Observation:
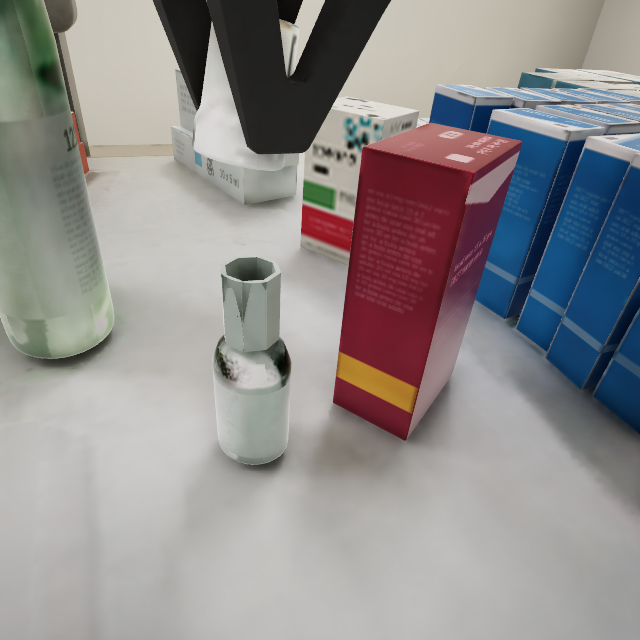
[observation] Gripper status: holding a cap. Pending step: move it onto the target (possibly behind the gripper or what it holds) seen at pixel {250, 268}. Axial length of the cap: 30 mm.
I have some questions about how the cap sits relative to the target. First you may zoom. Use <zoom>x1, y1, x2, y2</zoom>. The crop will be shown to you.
<zoom>110, 90, 370, 350</zoom>
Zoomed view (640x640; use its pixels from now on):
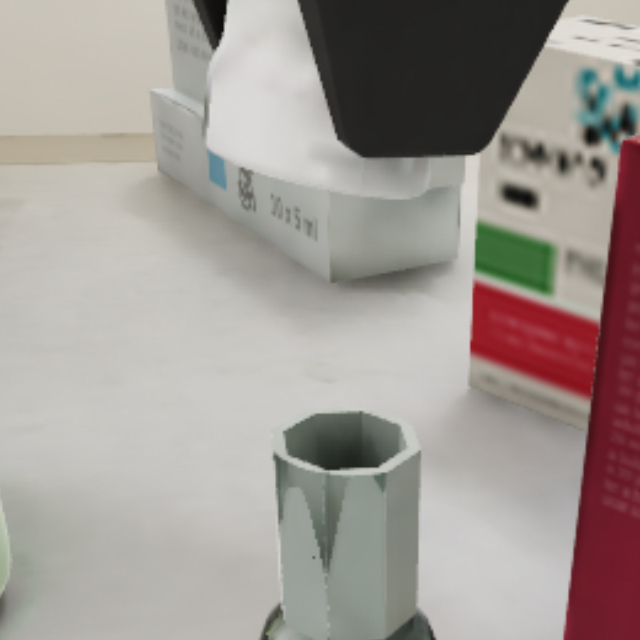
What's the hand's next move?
Swing the cap's top 9 degrees to the left and 5 degrees nearer to the camera, pivoting on its leading end. Shift the cap 2 mm to the right and 1 mm further from the camera. Then push it straight on.
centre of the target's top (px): (345, 439)
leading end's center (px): (315, 168)
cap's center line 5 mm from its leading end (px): (323, 115)
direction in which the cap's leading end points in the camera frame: [-0.22, 0.86, 0.46]
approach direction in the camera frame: [-0.07, 0.82, 0.57]
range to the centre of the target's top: 13.4 cm
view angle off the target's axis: 61 degrees
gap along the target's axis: 31 mm
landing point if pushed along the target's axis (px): (324, 444)
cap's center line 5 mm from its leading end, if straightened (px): (314, 115)
